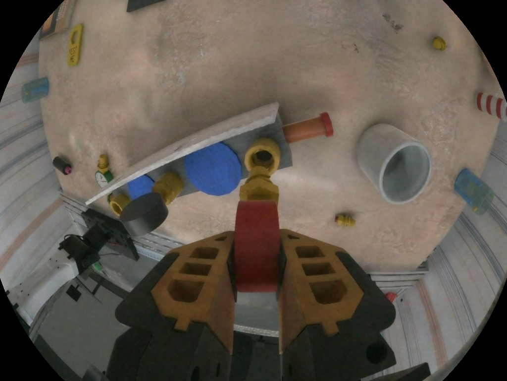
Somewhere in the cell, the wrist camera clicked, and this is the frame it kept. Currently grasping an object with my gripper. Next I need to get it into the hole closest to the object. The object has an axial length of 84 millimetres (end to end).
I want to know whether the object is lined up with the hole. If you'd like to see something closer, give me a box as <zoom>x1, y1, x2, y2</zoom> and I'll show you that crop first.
<zoom>190, 120, 310, 240</zoom>
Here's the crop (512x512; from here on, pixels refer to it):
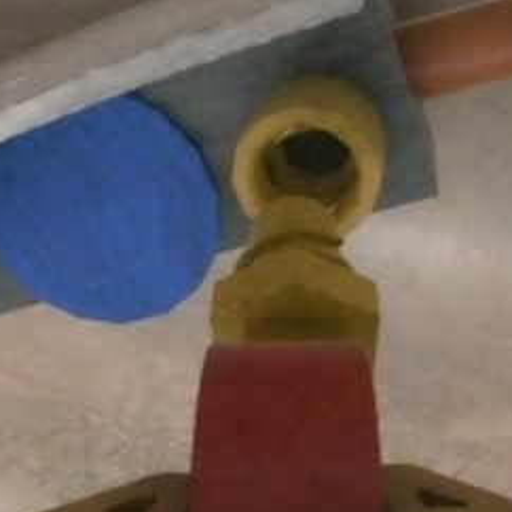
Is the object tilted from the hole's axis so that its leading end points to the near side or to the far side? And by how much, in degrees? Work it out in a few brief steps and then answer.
Leading end at (294,226)
50 mm back along its center line: (295,471)
If it were straight, that would be at (240,413)
The difference has a component of 48.5 px to the far side
At about 5.85 px/mm, that's 48.5 / 5.85 = 8.3 mm
Its tail end leans asin(8.3 / 50) = 10° that way, so its leading end points to the near side
Answer: 10° to the near side
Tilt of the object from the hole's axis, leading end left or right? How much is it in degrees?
10° left
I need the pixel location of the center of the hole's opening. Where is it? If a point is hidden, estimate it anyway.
(305,178)
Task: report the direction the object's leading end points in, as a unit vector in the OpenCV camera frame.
[0.02, -0.69, 0.72]
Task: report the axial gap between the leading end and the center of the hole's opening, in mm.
20.8
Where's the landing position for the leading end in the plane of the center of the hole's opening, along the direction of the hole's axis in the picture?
(308,178)
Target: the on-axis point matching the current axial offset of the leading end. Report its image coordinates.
(291,225)
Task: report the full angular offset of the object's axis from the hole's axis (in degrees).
14
